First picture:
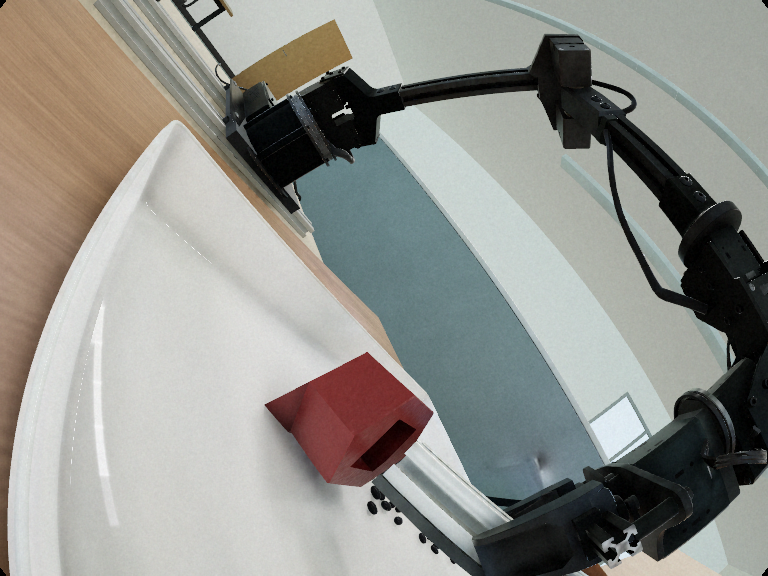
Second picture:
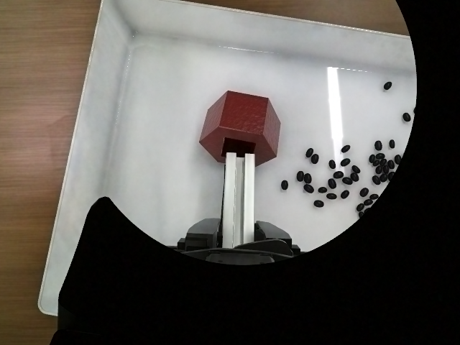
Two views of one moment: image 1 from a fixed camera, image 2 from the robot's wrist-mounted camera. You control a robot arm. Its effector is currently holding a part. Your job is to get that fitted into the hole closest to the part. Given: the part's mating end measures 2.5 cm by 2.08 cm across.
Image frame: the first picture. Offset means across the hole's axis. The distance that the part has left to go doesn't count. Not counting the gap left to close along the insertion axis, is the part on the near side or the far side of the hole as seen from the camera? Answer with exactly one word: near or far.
far
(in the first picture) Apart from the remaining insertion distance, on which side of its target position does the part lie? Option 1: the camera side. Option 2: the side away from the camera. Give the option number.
2
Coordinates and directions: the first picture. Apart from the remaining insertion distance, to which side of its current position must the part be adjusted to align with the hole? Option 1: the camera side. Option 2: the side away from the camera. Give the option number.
1
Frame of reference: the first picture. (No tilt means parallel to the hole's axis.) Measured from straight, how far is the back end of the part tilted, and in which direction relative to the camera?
8°, away from the camera
